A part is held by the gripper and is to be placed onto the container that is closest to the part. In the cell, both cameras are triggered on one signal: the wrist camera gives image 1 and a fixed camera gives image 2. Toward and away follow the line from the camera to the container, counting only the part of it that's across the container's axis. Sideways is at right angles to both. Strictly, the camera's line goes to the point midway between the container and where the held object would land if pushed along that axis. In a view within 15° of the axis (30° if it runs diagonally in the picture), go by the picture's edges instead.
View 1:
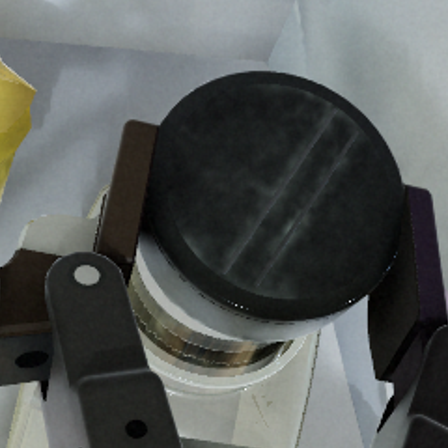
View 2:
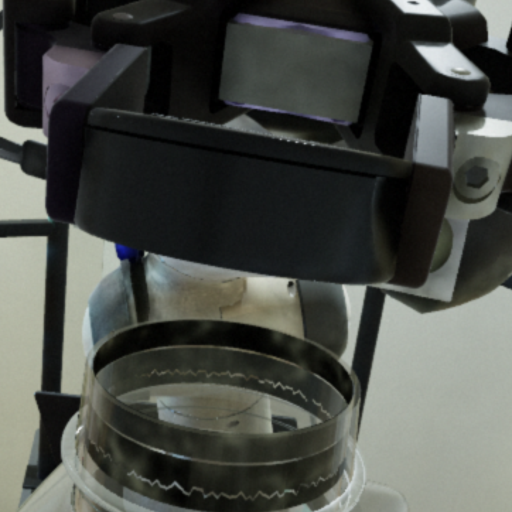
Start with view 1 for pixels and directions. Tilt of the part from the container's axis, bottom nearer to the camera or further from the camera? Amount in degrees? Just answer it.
Further, 12°
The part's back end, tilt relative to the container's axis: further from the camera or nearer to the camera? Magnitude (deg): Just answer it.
Nearer, 12°
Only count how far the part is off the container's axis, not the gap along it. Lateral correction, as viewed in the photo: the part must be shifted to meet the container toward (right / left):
Left
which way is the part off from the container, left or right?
right
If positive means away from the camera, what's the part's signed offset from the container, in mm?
-3 mm
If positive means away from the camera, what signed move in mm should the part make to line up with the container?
+3 mm
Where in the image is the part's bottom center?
[259, 221]
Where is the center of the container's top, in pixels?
[229, 253]
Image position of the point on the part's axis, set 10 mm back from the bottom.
[270, 204]
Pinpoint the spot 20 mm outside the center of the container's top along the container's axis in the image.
[254, 209]
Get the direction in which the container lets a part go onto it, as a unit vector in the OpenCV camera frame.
[-0.36, 0.53, 0.77]
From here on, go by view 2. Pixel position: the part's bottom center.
[233, 249]
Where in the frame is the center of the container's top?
[223, 370]
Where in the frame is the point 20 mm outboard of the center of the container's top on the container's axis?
[235, 262]
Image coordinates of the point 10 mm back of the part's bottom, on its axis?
[243, 190]
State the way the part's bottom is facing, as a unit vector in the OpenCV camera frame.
[-0.16, 0.96, 0.24]
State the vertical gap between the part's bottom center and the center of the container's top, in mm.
21 mm
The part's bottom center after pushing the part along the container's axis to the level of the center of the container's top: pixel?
[220, 360]
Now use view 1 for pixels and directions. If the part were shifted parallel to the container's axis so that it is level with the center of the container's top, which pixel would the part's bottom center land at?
[232, 267]
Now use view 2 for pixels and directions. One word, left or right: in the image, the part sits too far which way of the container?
left
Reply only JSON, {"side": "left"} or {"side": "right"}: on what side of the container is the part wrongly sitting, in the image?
{"side": "left"}
